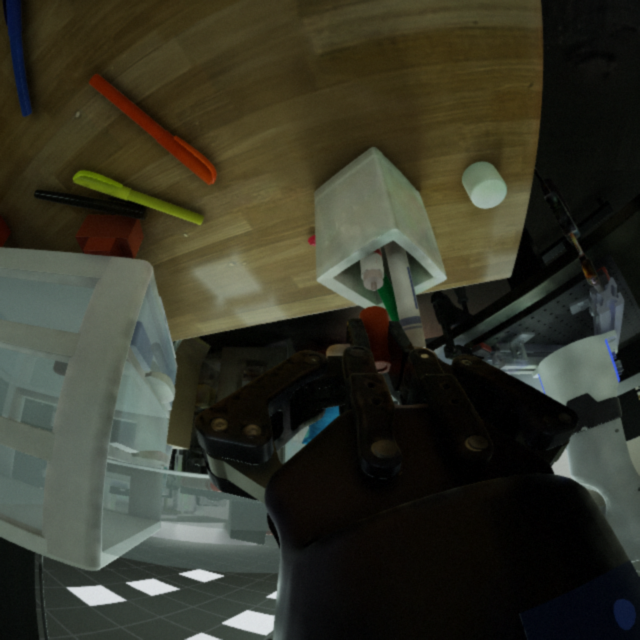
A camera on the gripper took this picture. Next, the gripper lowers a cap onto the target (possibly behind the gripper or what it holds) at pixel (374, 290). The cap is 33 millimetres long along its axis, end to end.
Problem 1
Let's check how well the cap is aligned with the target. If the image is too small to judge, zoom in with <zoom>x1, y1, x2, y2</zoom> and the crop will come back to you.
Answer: <zoom>320, 260, 430, 370</zoom>
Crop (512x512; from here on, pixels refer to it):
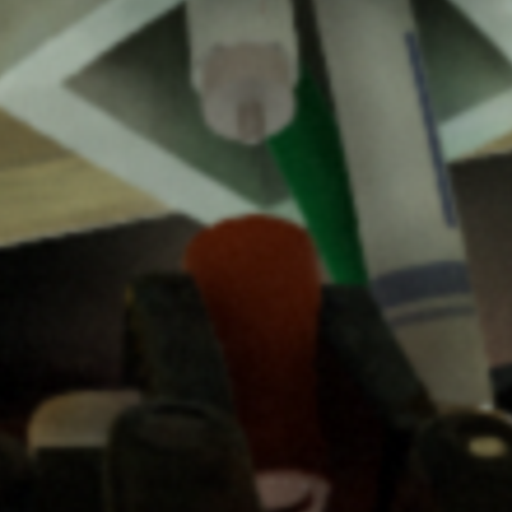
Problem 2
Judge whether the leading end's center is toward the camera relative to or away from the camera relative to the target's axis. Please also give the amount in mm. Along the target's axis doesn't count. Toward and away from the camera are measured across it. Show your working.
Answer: Leading end at [249, 255], target at [252, 140]
Gap along the axis ≈ 18.7 mm
Pushed straight on, it lands at [233, 126]
Its miss has a component of 16.4 px toward the camera
Scale that way ≈ 4.54 px/mm
Offset = 16.4 / 4.54 = 3.6 mm
So: 3.6 mm toward
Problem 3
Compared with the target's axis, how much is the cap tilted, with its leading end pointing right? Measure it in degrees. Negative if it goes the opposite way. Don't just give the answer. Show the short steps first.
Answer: Leading end at [249, 255]
30 mm back along its center line: [271, 478]
If it were straight, that would be at [274, 492]
The difference has a component of 2.2 px left
At about 9.24 px/mm, that's 2.2 / 9.24 = 0.2 mm
Its tail end leans asin(0.2 / 30) = 0° that way
So: 0
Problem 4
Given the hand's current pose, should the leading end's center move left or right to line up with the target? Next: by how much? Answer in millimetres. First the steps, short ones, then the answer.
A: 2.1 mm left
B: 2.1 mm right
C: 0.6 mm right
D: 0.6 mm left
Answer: Leading end at [249, 255], target at [252, 140]
Gap along the axis ≈ 18.7 mm
Pushed straight on, it lands at [233, 126]
Its miss has a component of 16.9 px left
Scale that way ≈ 7.91 px/mm
Offset = 16.9 / 7.91 = 2.1 mm
So: B
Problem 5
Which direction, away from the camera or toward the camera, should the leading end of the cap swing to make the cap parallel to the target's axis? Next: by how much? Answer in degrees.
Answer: 7 degrees toward
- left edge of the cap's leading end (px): [183, 263]
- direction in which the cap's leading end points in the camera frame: [0.02, -0.80, 0.60]
